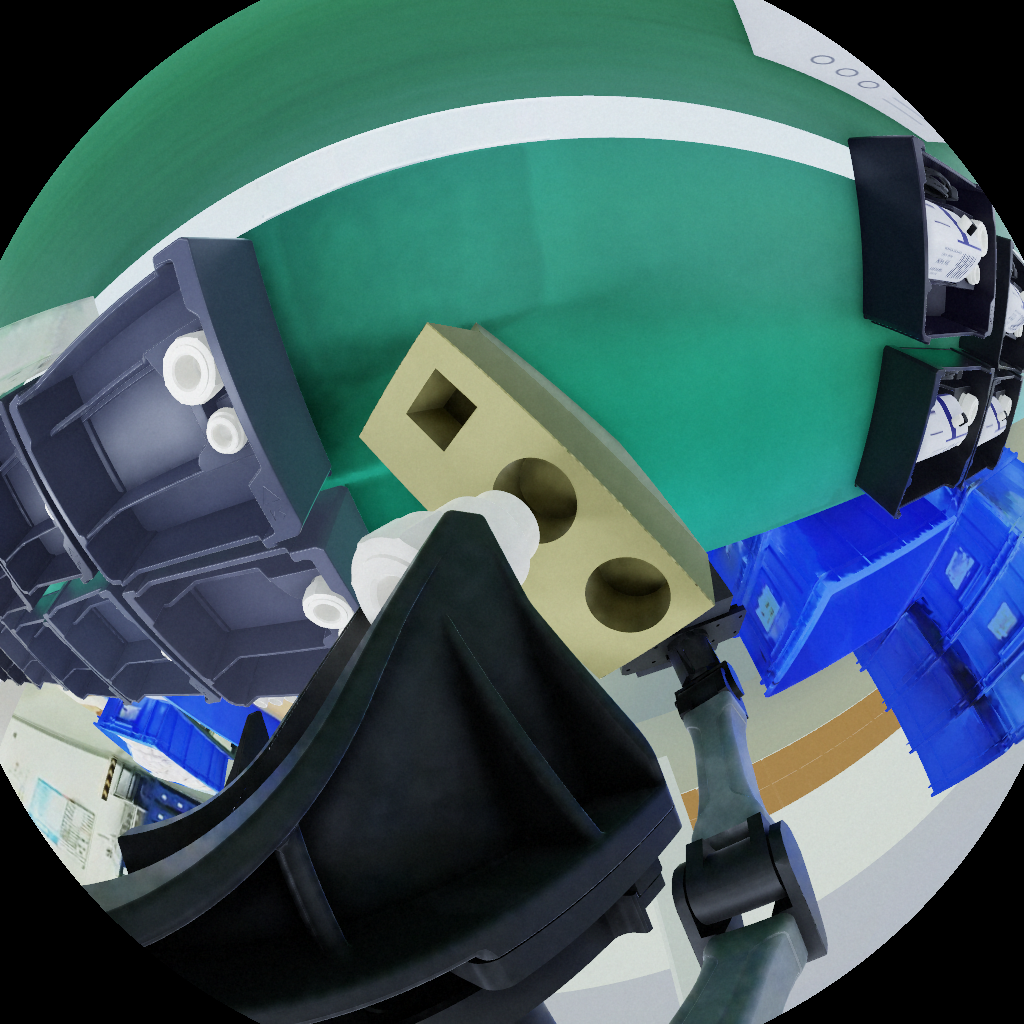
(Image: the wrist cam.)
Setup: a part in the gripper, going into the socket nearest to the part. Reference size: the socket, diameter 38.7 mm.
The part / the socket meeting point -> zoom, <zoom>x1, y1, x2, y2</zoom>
<zoom>470, 370, 670, 570</zoom>
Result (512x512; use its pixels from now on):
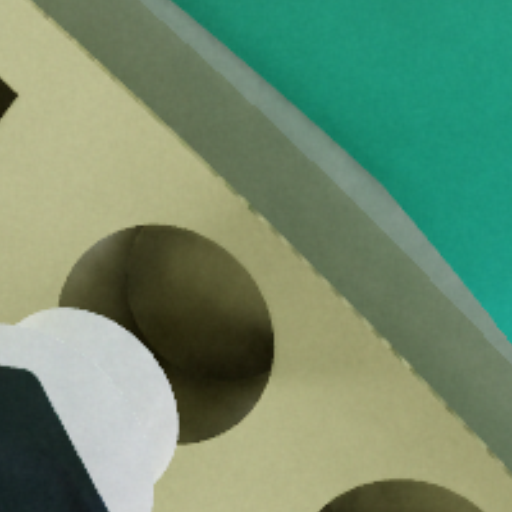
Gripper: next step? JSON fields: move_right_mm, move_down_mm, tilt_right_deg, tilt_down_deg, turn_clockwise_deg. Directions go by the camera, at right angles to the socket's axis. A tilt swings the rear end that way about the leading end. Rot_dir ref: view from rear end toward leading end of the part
{"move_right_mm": 1.8, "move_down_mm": -1.7, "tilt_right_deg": 5, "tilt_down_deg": -5, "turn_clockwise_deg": 0}
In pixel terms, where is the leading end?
(84, 404)
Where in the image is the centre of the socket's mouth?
(161, 338)
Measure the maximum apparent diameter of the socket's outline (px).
230 px
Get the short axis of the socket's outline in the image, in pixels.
206 px
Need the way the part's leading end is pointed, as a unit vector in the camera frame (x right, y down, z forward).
[0.45, -0.37, 0.81]
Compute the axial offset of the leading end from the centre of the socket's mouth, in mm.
28.5 mm
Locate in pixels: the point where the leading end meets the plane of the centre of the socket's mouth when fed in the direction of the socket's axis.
(151, 346)
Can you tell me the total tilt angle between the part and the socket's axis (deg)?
6°
